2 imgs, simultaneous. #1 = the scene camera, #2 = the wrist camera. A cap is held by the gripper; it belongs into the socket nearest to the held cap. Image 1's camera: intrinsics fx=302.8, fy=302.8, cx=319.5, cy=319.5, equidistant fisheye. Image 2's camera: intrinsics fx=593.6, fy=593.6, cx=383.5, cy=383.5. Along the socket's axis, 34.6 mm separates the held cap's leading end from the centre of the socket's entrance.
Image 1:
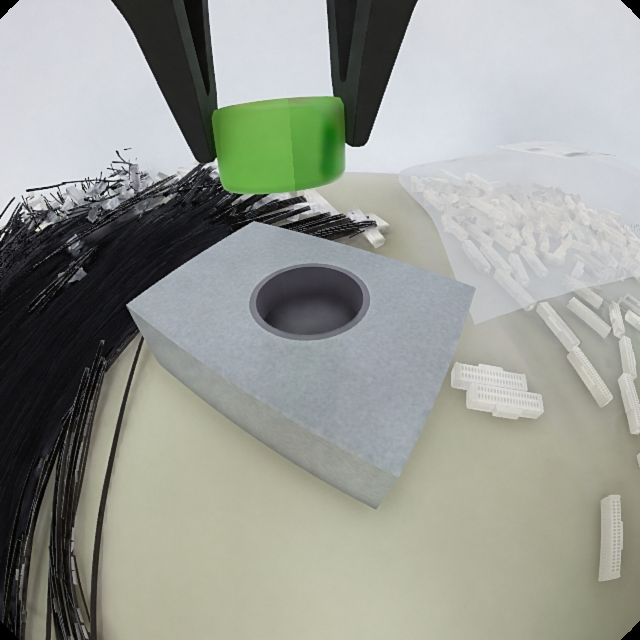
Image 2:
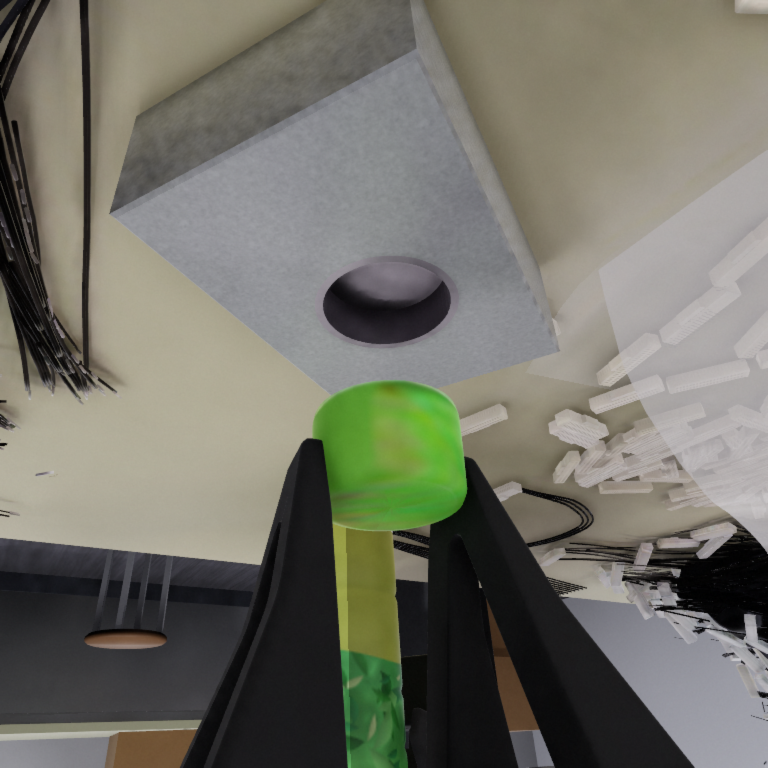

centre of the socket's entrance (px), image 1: [309, 296]
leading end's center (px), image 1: [283, 175]
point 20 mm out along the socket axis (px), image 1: [305, 234]
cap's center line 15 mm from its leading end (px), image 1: [277, 116]
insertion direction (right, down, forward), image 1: [0.03, 0.73, 0.68]
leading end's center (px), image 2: [385, 419]
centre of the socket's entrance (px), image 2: [387, 306]
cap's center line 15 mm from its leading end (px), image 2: [389, 486]
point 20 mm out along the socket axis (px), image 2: [391, 375]
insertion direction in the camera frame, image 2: [-0.05, -0.85, 0.53]
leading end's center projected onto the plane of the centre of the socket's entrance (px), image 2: [378, 291]
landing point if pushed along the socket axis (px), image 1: [294, 288]

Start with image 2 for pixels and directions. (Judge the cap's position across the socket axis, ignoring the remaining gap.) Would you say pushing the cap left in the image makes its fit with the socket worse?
Yes

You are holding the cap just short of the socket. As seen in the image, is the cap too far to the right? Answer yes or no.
No

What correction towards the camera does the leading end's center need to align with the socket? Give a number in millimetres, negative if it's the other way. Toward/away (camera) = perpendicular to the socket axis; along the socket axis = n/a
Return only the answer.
-6

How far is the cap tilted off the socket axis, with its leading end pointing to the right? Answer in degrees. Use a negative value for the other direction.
0

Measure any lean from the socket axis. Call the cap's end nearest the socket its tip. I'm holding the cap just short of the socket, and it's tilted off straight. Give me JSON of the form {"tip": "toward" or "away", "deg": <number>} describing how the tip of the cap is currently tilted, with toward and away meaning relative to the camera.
{"tip": "away", "deg": 2}

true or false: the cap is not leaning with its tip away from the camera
false

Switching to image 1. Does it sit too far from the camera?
Yes.

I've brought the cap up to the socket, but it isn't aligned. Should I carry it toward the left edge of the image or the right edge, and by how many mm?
The right edge, 4 mm

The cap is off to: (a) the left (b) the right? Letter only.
a

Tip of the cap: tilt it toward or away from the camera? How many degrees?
Away, 2°

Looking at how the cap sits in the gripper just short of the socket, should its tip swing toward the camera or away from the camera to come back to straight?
Its tip should swing 2° away from the camera.
